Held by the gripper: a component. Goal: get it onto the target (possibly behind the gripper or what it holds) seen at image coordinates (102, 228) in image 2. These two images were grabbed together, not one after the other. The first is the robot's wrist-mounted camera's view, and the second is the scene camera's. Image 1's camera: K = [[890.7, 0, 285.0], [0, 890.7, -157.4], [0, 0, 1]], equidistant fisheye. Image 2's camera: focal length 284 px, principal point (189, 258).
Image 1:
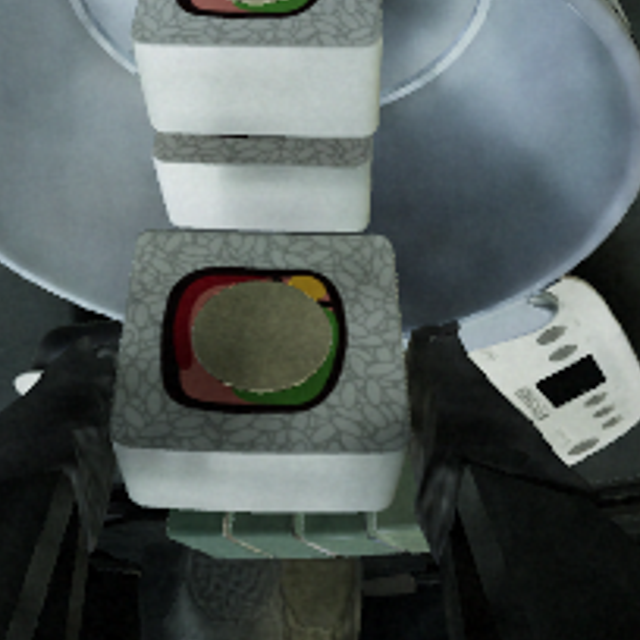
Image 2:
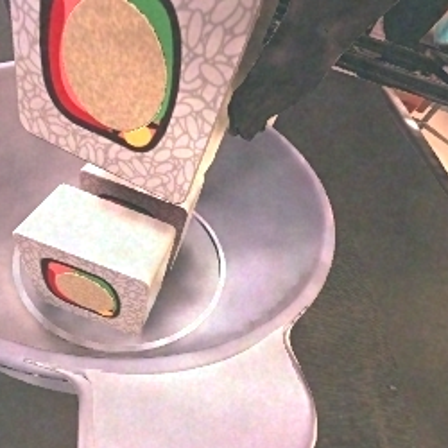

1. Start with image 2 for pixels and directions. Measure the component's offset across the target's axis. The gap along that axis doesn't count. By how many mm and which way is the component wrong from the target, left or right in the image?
7.4 mm right
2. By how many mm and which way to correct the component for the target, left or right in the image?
7.4 mm left
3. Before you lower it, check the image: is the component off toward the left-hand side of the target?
No
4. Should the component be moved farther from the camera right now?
No
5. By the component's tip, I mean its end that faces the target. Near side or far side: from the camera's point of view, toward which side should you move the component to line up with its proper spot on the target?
Near side
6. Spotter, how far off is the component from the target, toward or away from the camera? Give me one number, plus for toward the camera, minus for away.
-13.9 mm
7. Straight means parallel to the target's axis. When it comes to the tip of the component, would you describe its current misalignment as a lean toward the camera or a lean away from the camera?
Toward
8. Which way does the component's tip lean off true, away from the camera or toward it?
Toward
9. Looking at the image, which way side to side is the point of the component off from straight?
Left
